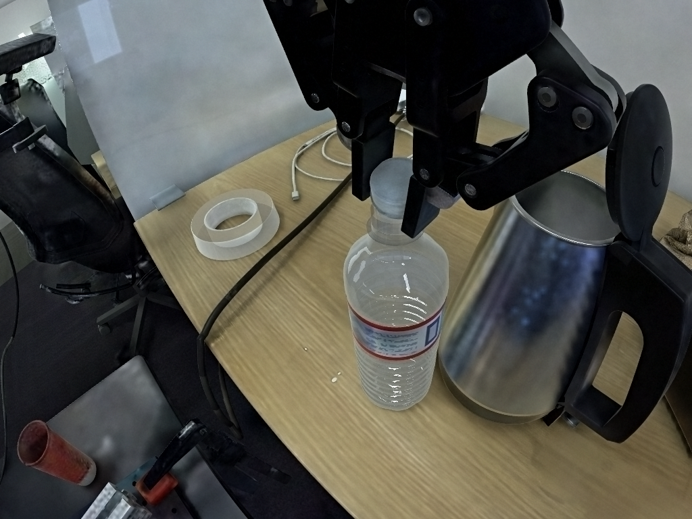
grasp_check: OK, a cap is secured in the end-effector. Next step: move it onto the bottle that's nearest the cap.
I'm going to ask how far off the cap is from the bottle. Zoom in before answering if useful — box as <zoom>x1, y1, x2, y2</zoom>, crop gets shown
<zoom>360, 150, 460, 250</zoom>
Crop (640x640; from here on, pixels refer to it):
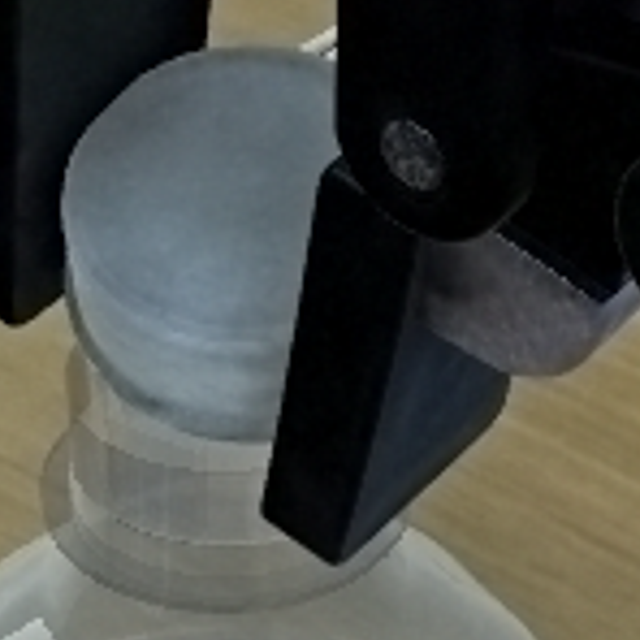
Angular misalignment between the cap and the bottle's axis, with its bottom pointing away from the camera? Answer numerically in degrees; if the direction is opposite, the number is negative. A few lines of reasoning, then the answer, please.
If it were straight, the cap would be seen about 57° from end-on
It's seen about 32° from end-on
Its rear end leans 57 - 32 = 25° closer to the camera, so its bottom points farther from the camera
Final answer: 25
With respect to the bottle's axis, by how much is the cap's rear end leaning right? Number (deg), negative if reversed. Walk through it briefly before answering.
Bottom at [257, 275]
10 mm back along its center line: [248, 200]
If it were straight, that would be at [254, 160]
The difference has a component of 7.3 px left
At about 13.95 px/mm, that's 7.3 / 13.95 = 0.5 mm
Its rear end leans asin(0.5 / 10) = 3° that way, so its bottom points right
Final answer: -3
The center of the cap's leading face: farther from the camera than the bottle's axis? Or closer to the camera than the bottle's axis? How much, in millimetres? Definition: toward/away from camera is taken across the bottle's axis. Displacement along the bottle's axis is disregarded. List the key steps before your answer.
Bottom at [257, 275], bottle at [223, 368]
Gap along the axis ≈ 10.3 mm
Pushed straight on, it lands at [259, 386]
Its miss has a component of 18.1 px closer to the camera
Scale that way ≈ 7.52 px/mm
Offset = 18.1 / 7.52 = 2.4 mm
Final answer: 2.4 mm closer
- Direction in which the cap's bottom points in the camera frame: [0.19, 0.37, 0.91]
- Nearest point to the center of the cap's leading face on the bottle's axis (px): [220, 258]
